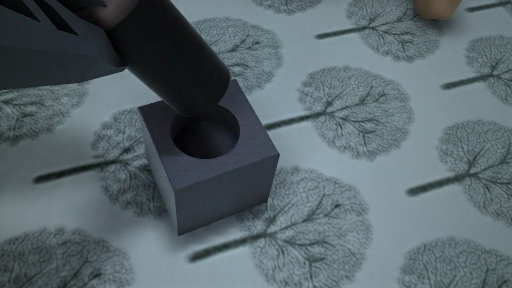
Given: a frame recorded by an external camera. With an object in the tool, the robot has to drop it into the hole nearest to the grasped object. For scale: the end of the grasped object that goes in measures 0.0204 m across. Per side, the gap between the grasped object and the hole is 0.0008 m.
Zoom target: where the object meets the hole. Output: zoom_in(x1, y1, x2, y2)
zoom_in(70, 0, 350, 280)
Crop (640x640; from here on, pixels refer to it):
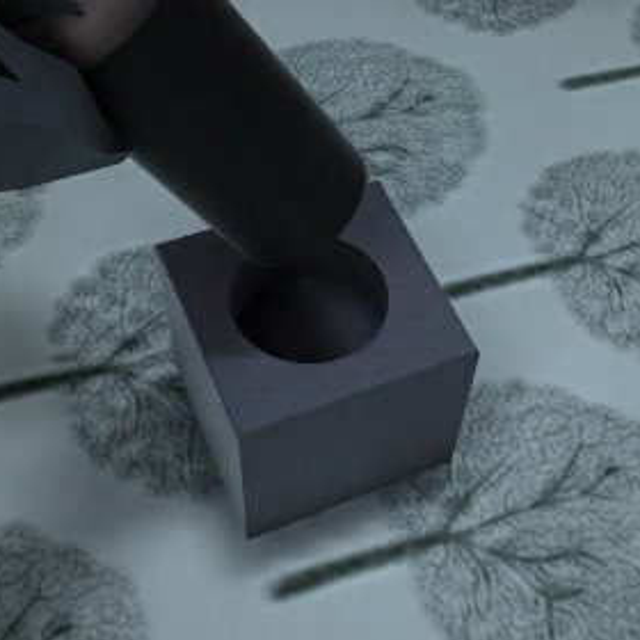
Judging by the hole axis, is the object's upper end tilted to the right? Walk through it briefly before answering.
Lower end at (299, 200)
30 mm back along its center line: (147, 49)
If it were straight, that would be at (300, 16)
The difference has a component of 155.1 px to the left
At about 9.4 px/mm, that's 155.1 / 9.4 = 16.5 mm
Its upper end leans asin(16.5 / 30) = 33° that way, so its lower end points to the right
Final answer: no
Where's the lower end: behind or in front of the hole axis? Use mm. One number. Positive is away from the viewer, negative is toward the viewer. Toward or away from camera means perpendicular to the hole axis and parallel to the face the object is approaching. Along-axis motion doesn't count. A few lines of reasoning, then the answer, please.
Lower end at (299, 200), hole at (309, 296)
Gap along the axis ≈ 13.6 mm
Pushed straight in, it lands at (298, 263)
Its miss has a component of 32.6 px away from the viewer
Scale that way ≈ 5.77 px/mm
Offset = 32.6 / 5.77 = 5.6 mm
Final answer: +5.6
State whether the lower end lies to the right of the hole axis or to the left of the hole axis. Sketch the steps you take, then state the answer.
Lower end at (299, 200), hole at (309, 296)
Gap along the axis ≈ 13.6 mm
Pushed straight in, it lands at (298, 263)
Its miss has a component of 11.0 px to the left
Scale that way ≈ 7.21 px/mm
Offset = 11.0 / 7.21 = 1.5 mm
Final answer: left
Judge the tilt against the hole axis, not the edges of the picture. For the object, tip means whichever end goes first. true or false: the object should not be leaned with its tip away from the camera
true
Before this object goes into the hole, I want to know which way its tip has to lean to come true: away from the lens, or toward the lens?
Toward the lens
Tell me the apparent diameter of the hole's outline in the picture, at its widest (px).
160 px
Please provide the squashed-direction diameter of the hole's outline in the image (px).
129 px
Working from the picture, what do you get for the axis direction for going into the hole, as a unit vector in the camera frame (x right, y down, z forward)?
[-0.10, 0.56, 0.82]
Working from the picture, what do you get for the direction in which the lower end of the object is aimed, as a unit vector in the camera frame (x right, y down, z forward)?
[0.46, 0.45, 0.76]
